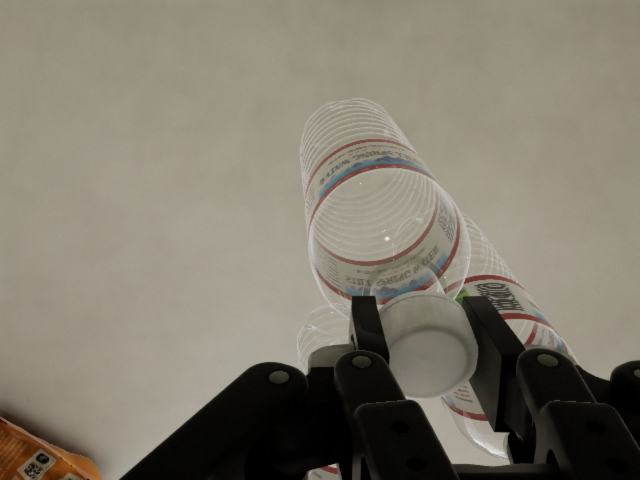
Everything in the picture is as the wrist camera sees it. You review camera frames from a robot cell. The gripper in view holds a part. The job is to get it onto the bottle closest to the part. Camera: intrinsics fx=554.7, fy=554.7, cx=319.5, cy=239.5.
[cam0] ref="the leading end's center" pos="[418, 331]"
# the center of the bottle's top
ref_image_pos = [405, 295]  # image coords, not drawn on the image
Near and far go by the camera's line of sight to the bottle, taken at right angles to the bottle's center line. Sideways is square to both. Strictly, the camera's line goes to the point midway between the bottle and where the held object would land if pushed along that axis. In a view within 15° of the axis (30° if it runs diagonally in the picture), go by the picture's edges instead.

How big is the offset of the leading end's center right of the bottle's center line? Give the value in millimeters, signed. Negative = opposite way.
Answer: 0.0
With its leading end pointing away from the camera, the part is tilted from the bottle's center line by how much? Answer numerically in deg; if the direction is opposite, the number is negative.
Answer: +1
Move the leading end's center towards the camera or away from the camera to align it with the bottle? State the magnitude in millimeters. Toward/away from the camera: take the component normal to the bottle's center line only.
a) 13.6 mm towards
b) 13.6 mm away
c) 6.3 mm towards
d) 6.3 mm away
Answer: d
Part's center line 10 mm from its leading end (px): [425, 352]
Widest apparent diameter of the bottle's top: 87 px
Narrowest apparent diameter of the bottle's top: 72 px
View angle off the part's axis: 37°
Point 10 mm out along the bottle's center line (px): [411, 311]
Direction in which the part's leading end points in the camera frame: [-0.01, -0.44, 0.90]
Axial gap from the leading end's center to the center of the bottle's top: 29.0 mm
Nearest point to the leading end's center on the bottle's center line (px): [425, 347]
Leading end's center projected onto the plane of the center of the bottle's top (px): [399, 280]
